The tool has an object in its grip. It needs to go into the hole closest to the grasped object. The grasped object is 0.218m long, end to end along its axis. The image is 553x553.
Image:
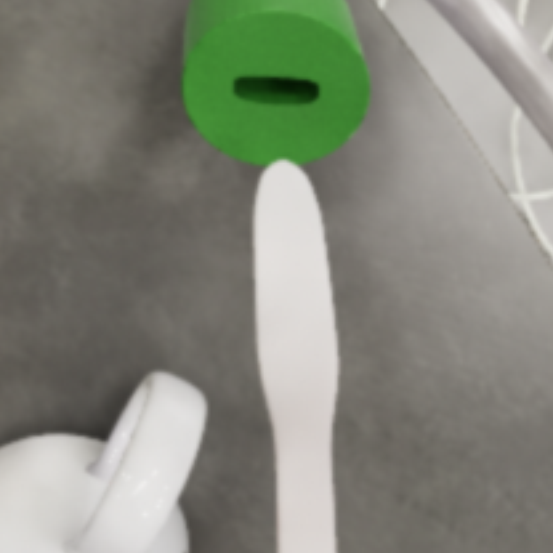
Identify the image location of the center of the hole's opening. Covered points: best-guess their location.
(276, 91)
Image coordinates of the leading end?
(283, 163)
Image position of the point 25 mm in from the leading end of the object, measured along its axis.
(289, 233)
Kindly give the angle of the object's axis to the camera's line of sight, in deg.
37 degrees
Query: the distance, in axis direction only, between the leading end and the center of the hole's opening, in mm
32.4 mm
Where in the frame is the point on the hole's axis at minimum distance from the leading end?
(282, 146)
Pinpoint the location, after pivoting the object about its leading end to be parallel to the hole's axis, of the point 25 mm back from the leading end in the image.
(288, 216)
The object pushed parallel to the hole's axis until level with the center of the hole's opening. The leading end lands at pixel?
(277, 106)
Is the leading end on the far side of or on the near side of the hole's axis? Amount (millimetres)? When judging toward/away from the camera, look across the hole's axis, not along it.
Far side, 4.3 mm
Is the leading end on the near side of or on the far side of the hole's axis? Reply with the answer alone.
Far side
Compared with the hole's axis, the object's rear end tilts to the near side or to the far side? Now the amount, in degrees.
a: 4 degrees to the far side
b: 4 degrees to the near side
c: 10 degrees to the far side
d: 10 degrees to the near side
c
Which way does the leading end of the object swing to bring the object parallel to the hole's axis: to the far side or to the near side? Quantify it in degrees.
Far side, 10 degrees
